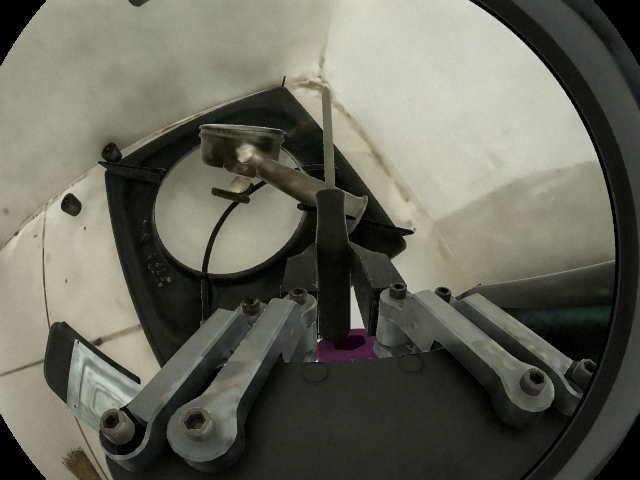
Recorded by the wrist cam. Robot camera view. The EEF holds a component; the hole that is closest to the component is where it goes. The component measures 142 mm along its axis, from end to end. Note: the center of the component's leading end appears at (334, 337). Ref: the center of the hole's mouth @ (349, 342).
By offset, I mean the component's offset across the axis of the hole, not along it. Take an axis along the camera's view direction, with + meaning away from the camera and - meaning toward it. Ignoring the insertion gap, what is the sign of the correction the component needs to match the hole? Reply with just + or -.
-

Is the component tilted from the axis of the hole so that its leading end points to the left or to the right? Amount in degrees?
left, 8°

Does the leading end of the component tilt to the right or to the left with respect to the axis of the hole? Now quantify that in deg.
left, 8°

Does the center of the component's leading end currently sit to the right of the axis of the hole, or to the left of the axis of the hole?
left
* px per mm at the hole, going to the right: 1.8
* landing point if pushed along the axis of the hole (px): (335, 342)
